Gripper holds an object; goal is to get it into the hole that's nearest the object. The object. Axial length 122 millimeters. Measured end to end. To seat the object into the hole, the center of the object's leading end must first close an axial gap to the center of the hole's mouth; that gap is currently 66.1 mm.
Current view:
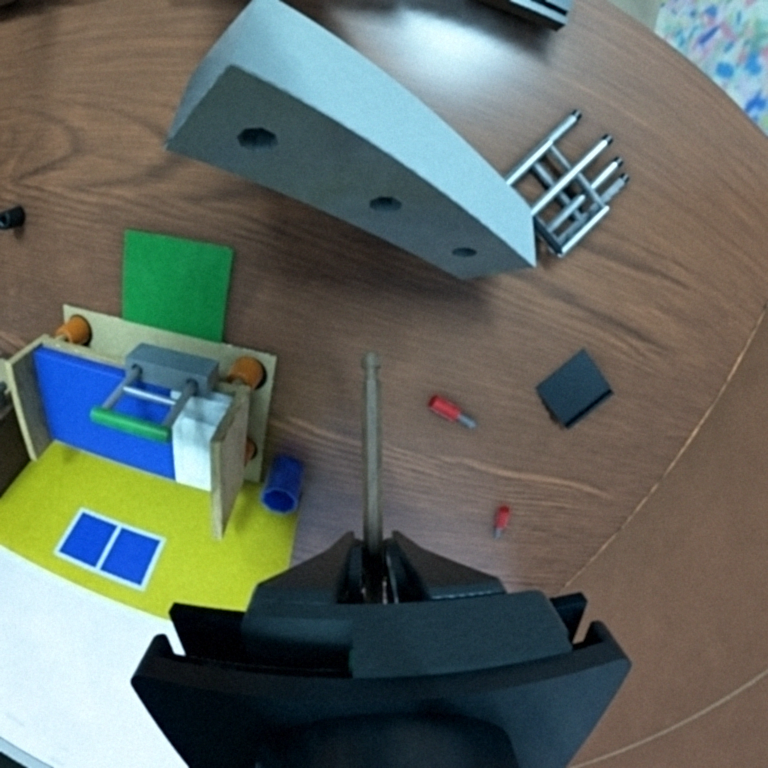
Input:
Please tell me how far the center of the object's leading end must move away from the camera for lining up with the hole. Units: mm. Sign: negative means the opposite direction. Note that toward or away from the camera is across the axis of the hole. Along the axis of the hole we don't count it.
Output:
-0.4
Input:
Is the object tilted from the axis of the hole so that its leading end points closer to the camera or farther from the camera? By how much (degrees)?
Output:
0.8 deg closer
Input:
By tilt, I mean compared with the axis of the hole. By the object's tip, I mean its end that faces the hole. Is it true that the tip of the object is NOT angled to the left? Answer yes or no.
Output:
no
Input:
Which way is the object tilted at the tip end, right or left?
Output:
Left
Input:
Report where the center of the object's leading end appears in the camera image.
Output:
(371, 352)
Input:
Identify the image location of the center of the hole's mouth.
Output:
(385, 204)
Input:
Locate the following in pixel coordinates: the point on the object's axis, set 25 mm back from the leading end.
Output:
(371, 415)
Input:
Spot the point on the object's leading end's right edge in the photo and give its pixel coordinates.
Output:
(379, 352)
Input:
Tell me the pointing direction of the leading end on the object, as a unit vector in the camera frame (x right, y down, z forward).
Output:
[-0.01, -1.00, 0.05]
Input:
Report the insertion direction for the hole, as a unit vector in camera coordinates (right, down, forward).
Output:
[0.04, -1.00, 0.07]
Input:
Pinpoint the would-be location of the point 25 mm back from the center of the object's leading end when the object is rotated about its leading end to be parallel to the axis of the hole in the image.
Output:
(368, 415)
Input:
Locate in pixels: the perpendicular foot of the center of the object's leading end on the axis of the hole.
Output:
(378, 352)
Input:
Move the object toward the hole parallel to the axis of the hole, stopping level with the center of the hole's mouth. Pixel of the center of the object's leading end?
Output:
(378, 204)
